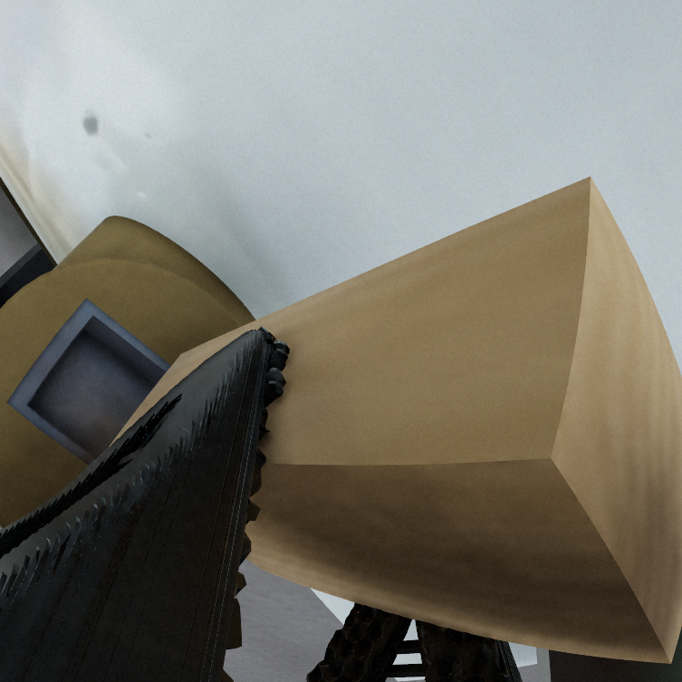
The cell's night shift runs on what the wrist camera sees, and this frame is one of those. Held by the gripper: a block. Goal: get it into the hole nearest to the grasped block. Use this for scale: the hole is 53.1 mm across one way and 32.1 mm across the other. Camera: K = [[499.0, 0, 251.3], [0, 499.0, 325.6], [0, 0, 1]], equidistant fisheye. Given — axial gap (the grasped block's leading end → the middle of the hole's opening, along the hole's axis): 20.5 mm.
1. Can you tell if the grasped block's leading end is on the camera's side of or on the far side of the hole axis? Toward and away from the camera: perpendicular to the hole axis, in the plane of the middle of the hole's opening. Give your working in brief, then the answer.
Leading end at (222, 468), hole at (137, 417)
Gap along the axis ≈ 20.5 mm
Pushed straight in, it lands at (185, 472)
Its miss has a component of 33.4 px away from the camera
Scale that way ≈ 3.29 px/mm
Offset = 33.4 / 3.29 = 10.2 mm
Final answer: Far side
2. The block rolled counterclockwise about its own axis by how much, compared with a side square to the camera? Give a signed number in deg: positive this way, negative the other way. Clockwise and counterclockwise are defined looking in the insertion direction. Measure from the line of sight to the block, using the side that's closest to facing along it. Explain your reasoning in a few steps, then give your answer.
Across its leading end, its midline runs from (187, 518) to (253, 419)
Square to the camera, that would run from (217, 528) to (226, 407)
So it's rolled about 32° clockwise
Final answer: -32
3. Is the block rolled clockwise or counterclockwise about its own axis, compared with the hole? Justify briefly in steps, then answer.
Across its leading end, its midline runs from (187, 518) to (253, 419)
Matched to the hole, that would run from (191, 521) to (250, 417)
So it's rolled about 4° clockwise
Final answer: Clockwise
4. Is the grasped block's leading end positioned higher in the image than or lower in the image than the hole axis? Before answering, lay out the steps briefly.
Leading end at (222, 468), hole at (137, 417)
Gap along the axis ≈ 20.5 mm
Pushed straight in, it lands at (185, 472)
Its miss has a component of 63.8 px down in the image
Scale that way ≈ 3.62 px/mm
Offset = 63.8 / 3.62 = 17.6 mm
Final answer: Lower
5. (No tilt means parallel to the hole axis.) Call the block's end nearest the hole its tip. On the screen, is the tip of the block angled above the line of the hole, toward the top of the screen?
Yes
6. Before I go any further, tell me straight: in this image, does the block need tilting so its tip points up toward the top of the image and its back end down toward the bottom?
No
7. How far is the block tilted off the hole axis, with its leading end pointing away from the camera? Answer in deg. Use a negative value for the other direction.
5
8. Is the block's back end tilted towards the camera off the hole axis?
Yes
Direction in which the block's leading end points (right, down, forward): [-0.50, 0.21, 0.84]
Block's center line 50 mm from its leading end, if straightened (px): (375, 445)
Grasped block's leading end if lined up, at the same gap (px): (168, 405)
